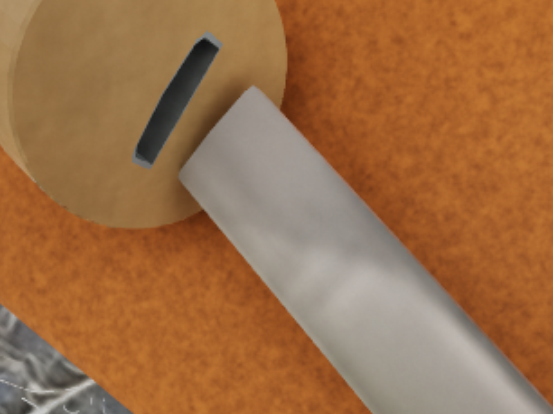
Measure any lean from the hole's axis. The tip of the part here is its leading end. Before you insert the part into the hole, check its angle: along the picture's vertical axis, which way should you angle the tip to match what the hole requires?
Down
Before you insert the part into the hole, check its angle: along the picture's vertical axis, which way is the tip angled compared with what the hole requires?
Up
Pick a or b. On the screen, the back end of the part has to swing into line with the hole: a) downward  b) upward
b
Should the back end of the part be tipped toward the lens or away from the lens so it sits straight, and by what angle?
Toward the lens, 10.0°
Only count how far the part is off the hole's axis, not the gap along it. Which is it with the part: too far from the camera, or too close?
Too far from the camera, 11 mm.
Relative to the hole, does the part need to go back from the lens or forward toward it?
Forward toward the lens, 11 mm.
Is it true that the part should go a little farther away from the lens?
No
